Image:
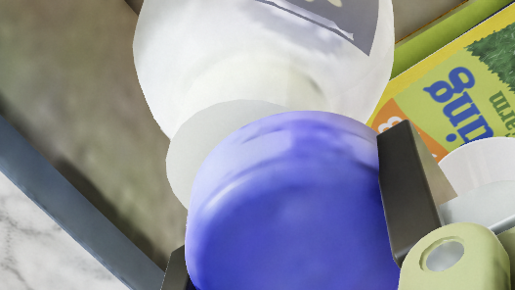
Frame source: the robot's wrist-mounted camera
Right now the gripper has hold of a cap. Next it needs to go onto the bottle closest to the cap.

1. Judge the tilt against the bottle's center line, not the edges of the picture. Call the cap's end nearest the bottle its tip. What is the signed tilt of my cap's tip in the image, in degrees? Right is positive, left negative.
-5°

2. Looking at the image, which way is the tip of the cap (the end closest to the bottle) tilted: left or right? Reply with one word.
left

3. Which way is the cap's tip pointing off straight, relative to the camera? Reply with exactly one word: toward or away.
away

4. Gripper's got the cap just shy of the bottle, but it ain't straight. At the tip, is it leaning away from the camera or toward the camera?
Away

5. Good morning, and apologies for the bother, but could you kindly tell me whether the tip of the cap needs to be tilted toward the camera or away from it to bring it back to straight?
Toward

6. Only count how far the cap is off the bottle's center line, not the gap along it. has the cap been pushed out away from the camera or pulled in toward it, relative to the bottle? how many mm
pulled in toward the camera, 8.0 mm

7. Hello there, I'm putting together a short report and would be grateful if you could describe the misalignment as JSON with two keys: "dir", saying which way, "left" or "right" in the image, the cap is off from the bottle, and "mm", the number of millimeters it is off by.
{"dir": "right", "mm": 9.8}

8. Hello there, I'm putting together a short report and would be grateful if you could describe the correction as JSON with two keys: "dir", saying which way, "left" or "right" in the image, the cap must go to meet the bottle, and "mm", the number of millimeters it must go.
{"dir": "left", "mm": 9.8}
